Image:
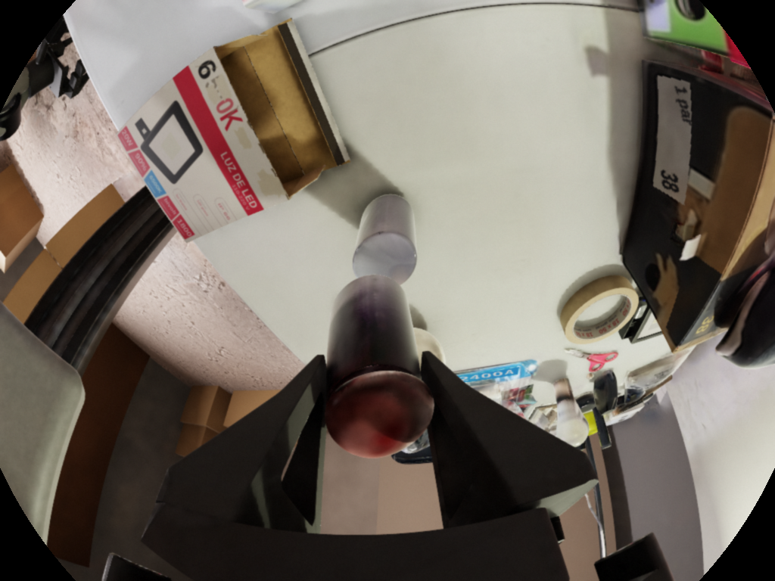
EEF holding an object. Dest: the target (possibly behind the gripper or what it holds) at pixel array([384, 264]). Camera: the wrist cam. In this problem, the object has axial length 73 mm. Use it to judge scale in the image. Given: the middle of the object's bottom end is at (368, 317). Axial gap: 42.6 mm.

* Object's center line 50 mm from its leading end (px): (373, 389)
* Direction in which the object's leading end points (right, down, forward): [-0.08, -0.47, 0.88]
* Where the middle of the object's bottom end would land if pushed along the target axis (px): (374, 263)
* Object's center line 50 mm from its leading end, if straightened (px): (359, 409)
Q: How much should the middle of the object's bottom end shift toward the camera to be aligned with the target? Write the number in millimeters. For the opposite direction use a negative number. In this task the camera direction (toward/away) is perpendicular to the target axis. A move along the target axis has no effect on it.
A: 0
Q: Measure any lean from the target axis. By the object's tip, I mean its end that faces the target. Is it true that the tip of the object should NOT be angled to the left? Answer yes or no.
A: yes
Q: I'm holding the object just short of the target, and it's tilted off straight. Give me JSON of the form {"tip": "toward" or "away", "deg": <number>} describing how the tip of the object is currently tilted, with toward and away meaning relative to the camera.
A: {"tip": "away", "deg": 18}
